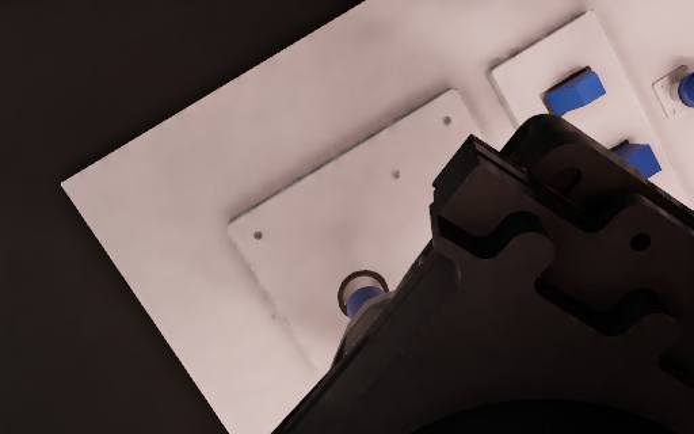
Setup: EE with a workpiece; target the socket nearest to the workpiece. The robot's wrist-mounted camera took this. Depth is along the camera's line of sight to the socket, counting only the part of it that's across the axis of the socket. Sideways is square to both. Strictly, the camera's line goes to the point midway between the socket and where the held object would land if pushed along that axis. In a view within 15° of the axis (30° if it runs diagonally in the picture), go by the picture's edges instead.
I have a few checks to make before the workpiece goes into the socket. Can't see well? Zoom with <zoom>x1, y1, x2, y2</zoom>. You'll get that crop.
<zoom>290, 210, 430, 350</zoom>
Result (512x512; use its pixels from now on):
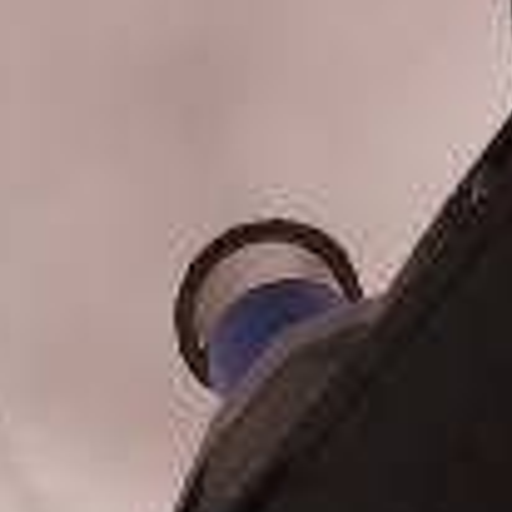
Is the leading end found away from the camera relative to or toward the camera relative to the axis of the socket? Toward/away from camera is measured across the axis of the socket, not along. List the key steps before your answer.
Leading end at [288, 354], socket at [270, 315]
Gap along the axis ≈ 31.8 mm
Pushed straight in, it lands at [251, 282]
Its miss has a component of 38.2 px toward the camera
Scale that way ≈ 8.55 px/mm
Offset = 38.2 / 8.55 = 4.5 mm
Final answer: Toward
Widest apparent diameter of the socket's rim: 152 px
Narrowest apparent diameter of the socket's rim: 144 px
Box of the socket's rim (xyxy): [195, 242, 344, 388]
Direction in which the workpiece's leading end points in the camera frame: [-0.12, -0.18, 0.98]
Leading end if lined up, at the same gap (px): [309, 392]
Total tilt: 4°
